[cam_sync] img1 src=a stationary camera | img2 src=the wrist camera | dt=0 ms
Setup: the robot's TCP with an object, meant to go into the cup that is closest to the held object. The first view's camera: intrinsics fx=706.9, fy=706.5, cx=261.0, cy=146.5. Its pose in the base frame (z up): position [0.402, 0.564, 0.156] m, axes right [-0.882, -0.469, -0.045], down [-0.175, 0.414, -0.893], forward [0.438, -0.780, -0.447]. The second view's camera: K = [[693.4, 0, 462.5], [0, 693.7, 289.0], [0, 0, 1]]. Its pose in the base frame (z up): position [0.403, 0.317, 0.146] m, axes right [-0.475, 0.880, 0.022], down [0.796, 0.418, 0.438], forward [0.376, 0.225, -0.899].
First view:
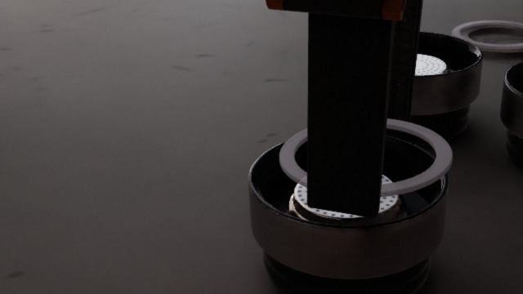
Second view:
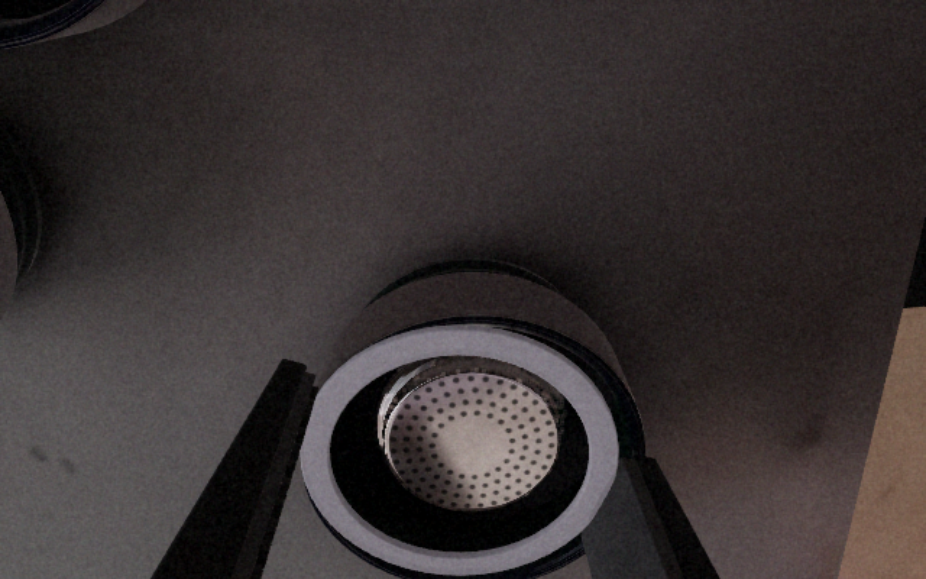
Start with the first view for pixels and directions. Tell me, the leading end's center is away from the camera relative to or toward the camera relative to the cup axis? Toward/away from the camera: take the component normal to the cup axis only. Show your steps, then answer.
The first view: leading end at (364, 156), cup at (346, 173)
The second view: leading end at (459, 459), cup at (473, 467)
Let g be the gap along the axis, d the offset away from the first view's camera, and s the offset to the right in the first view
s ≈ 5.9 mm
In the first view it looks 6.1 mm out along the axis: 0.88 g + 0.48 d - 0.01 s = 6.1
In the second view it looks -2.5 mm across the axis (right is positive): -0.98 d + 0.18 s = -2.5
Solving: g = 5.0 mm, d = 3.6 mm
Final answer: Away
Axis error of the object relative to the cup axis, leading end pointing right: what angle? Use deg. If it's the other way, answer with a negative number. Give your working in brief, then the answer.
Leading end at (364, 156)
10 mm back along its center line: (364, 129)
If it were straight, that would be at (365, 129)
The difference has a component of 0.9 px left
At about 2.98 px/mm, that's 0.9 / 2.98 = 0.3 mm
Its tail end leans asin(0.3 / 10) = 2° that way, so its leading end points right
Final answer: 2
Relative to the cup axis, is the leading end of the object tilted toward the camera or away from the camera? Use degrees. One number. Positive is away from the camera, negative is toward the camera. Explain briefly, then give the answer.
If it were straight, the object would be seen about 63° from end-on
It's seen about 64° from end-on
Its tail end leans 64 - 63 = 1° away from the camera, so its leading end points toward the camera
Final answer: -1
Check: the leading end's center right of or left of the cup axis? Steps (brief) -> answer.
Leading end at (364, 156), cup at (346, 173)
Gap along the axis ≈ 4.9 mm
Pushed straight in, it lands at (364, 168)
Its miss has a component of 17.3 px right
Scale that way ≈ 2.91 px/mm
Offset = 17.3 / 2.91 = 5.9 mm
Final answer: Right
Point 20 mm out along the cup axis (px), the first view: (347, 120)
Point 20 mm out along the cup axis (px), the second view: (477, 545)
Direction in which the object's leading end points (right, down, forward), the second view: [0.00, -0.46, 0.89]
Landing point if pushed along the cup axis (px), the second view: (459, 442)
